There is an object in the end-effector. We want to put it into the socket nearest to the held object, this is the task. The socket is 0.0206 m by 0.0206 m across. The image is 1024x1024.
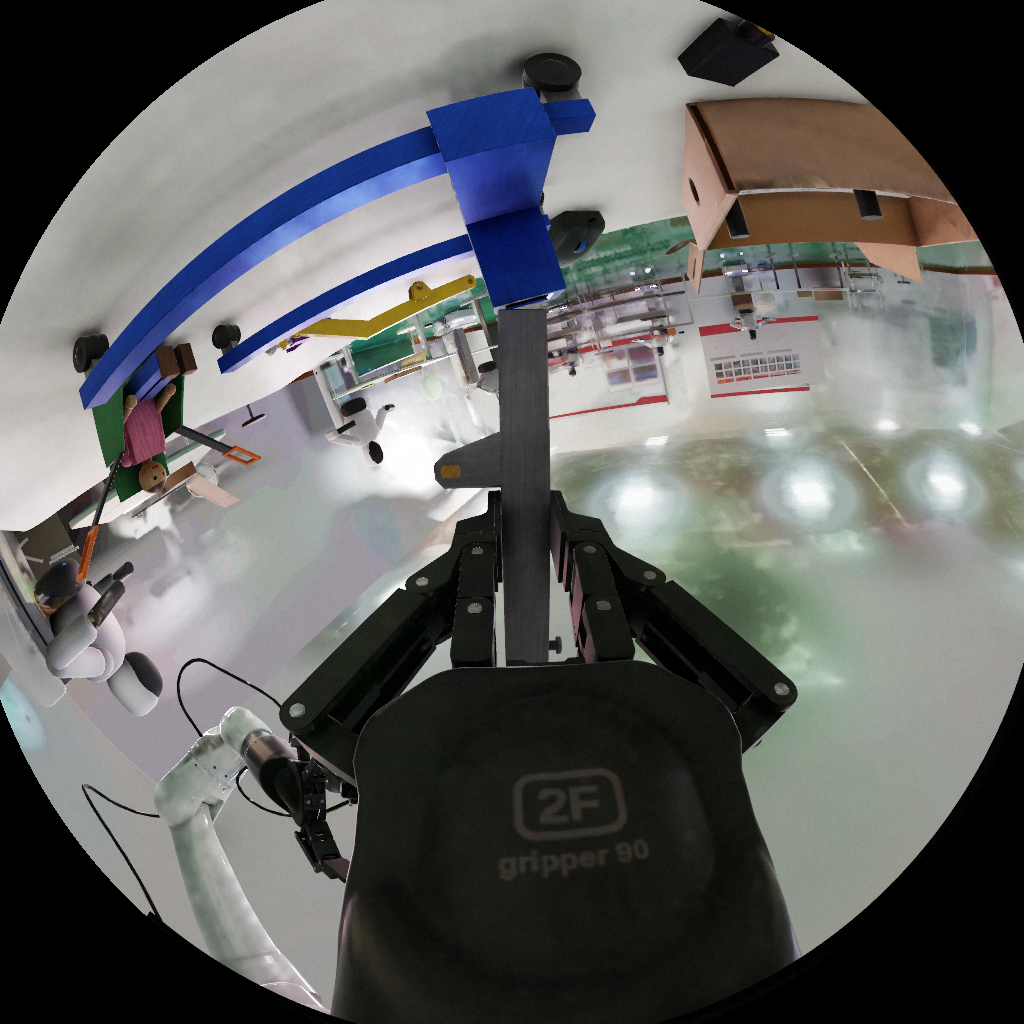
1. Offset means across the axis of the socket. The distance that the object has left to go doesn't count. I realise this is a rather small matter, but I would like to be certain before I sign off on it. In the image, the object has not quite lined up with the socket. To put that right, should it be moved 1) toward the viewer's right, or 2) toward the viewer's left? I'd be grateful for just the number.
1
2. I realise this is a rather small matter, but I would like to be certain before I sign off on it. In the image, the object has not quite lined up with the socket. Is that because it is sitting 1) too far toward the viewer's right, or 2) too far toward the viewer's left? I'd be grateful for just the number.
2
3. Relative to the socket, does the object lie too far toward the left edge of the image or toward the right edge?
It lies too far toward the left edge.
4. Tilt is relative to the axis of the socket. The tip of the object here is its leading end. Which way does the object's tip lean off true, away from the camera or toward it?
Away
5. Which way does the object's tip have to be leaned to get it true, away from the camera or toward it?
Toward
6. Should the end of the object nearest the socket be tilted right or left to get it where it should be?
left
